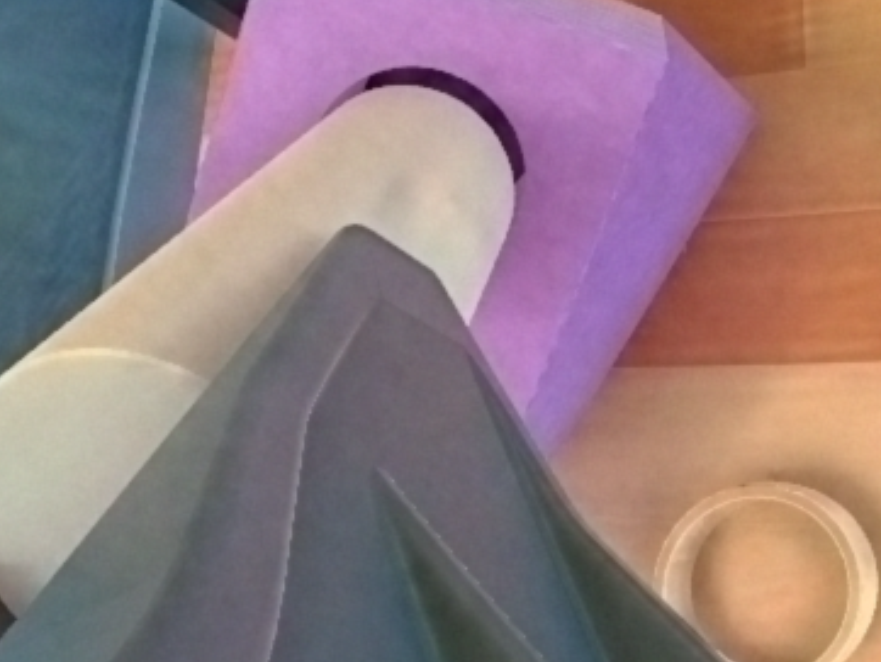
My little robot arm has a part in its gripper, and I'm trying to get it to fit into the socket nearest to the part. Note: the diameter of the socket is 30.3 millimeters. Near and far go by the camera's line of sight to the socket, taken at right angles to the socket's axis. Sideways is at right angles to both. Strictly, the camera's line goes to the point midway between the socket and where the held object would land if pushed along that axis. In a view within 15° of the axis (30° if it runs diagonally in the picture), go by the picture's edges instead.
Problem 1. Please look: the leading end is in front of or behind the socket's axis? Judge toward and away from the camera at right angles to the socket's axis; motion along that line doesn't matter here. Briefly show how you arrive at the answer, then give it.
Leading end at (408, 189), socket at (415, 174)
Gap along the axis ≈ 2.0 mm
Pushed straight in, it lands at (411, 185)
Its miss has a component of 11.6 px away from the viewer
Scale that way ≈ 6.82 px/mm
Offset = 11.6 / 6.82 = 1.7 mm
Answer: Behind

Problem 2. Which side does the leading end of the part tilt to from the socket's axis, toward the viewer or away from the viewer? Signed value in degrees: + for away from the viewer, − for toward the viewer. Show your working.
If it were straight, the part would be seen about 20° from end-on
It's seen about 20° from end-on
Its tail end leans 20 - 20 = 0°
Answer: 0
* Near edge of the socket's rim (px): (471, 83)
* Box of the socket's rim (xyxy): [309, 67, 524, 276]
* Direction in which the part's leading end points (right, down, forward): [0.16, -0.18, 0.97]
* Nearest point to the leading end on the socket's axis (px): (413, 178)
